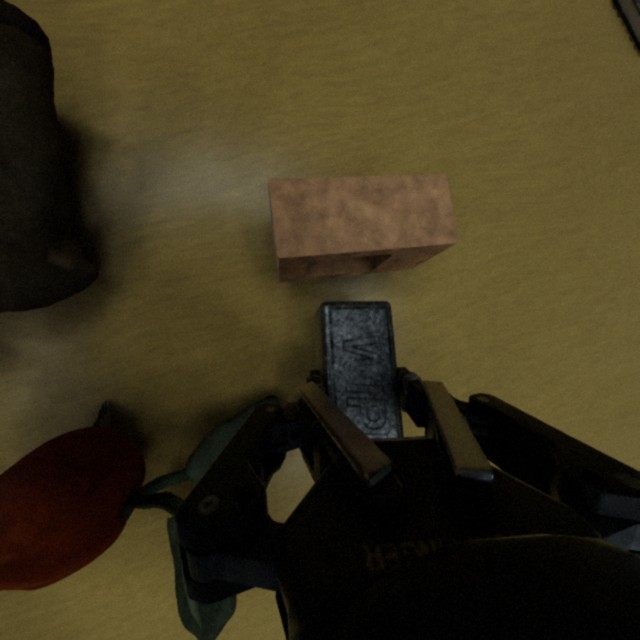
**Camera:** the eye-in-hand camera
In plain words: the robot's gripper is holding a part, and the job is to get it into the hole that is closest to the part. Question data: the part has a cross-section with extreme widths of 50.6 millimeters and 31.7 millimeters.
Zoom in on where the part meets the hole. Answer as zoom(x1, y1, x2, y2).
zoom(210, 200, 500, 490)
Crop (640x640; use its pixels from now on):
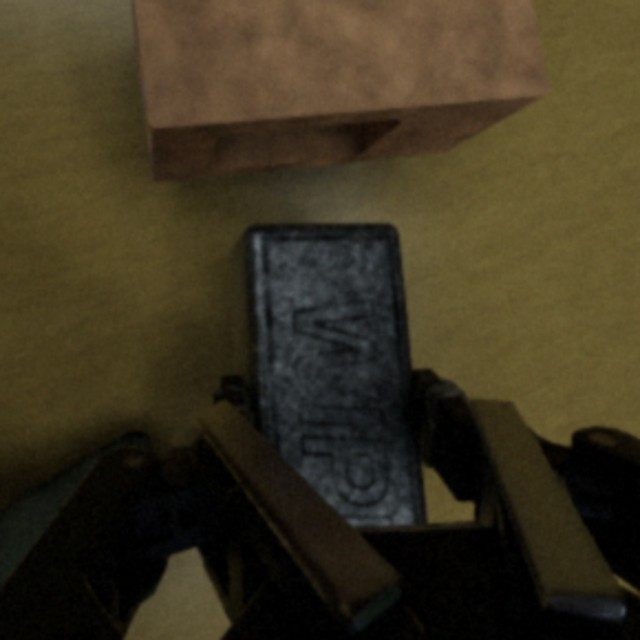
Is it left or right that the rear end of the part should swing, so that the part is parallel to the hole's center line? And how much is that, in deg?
Right, 5 deg
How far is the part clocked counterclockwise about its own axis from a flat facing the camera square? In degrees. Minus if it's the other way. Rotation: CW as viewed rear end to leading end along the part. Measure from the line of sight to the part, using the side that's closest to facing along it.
-19
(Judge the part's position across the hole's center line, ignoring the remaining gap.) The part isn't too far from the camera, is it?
Yes, it is.
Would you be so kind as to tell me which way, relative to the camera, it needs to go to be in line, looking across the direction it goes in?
Toward the camera
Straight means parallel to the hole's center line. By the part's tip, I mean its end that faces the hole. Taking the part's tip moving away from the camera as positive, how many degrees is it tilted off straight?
5°
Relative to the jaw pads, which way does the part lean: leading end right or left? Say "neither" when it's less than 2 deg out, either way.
neither
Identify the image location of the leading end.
(309, 231)
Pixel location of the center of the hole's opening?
(297, 147)
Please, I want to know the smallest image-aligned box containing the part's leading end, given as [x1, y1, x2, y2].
[231, 220, 397, 241]
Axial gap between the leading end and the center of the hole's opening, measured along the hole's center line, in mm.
22.9 mm
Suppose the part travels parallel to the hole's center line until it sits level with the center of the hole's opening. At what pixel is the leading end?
(299, 164)
